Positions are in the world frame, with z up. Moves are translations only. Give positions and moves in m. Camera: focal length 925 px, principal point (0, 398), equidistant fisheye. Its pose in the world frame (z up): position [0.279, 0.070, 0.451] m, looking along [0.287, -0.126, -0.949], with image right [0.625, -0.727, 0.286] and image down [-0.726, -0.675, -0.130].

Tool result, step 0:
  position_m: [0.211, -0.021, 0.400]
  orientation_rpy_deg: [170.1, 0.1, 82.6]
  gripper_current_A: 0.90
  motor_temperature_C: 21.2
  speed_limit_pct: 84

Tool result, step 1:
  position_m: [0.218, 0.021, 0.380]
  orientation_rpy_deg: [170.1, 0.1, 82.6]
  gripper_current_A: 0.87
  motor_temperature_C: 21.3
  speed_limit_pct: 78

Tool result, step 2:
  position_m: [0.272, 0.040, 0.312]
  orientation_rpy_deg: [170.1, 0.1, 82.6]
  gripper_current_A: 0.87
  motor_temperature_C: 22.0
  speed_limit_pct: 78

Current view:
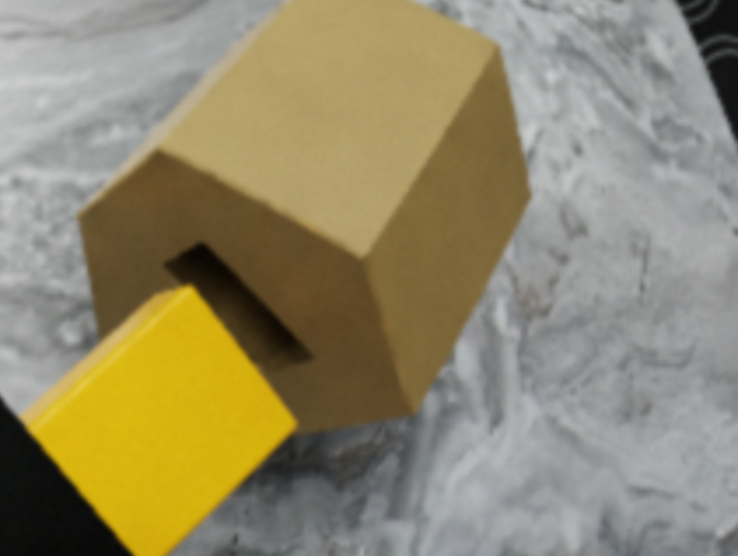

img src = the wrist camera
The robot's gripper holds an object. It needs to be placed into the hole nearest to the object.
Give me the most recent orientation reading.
[170.1, 0.1, 82.6]
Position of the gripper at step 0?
[0.211, -0.021, 0.400]
